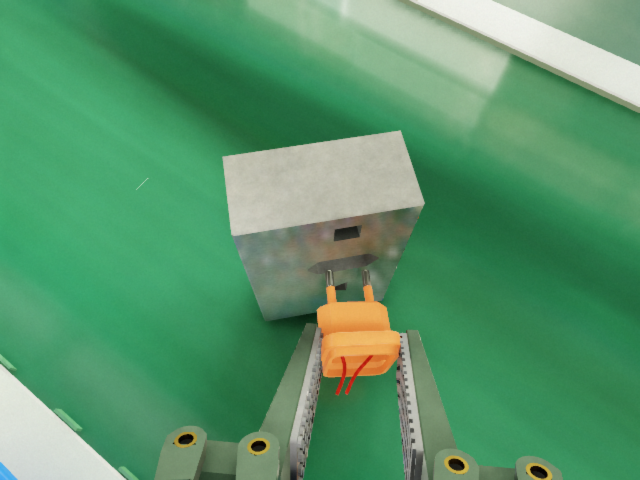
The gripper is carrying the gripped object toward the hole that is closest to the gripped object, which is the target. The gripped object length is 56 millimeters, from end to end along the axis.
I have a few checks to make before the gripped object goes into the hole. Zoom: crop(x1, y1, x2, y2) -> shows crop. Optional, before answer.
crop(250, 220, 450, 420)
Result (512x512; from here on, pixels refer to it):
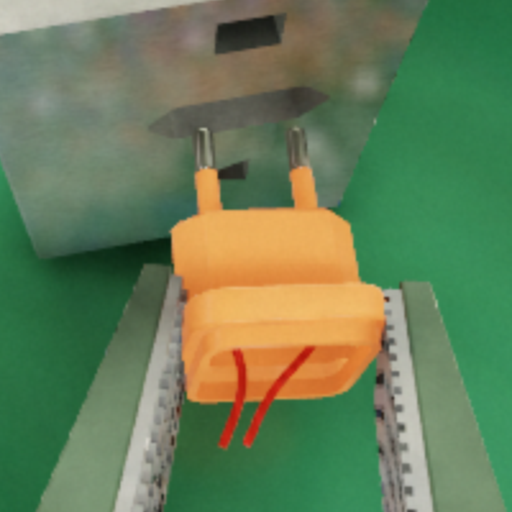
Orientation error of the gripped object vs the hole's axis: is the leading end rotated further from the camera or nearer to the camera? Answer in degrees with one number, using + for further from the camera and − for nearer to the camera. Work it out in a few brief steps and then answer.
If it were straight, the gripped object would be seen about 70° from end-on
It's seen about 61° from end-on
Its tail end leans 70 - 61 = 9° nearer to the camera, so its leading end points further from the camera
Final answer: 9
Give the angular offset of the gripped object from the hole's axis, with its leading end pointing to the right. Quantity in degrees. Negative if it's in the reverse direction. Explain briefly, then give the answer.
Leading end at (248, 129)
50 mm back along its center line: (283, 397)
If it were straight, that would be at (310, 402)
The difference has a component of 25.0 px to the left
At about 6.05 px/mm, that's 25.0 / 6.05 = 4.1 mm
Its tail end leans asin(4.1 / 50) = 5° that way, so its leading end points to the right
Final answer: 5
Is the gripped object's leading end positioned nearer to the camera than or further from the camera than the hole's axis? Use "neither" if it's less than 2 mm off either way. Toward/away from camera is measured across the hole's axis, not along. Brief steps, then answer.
Leading end at (248, 129), hole at (238, 113)
Gap along the axis ≈ 2.3 mm
Pushed straight in, it lands at (245, 118)
Its miss has a component of 6.8 px further from the camera
Scale that way ≈ 1.93 px/mm
Offset = 6.8 / 1.93 = 3.5 mm
Final answer: further
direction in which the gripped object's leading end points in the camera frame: [-0.08, -0.83, 0.55]
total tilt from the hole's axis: 10°
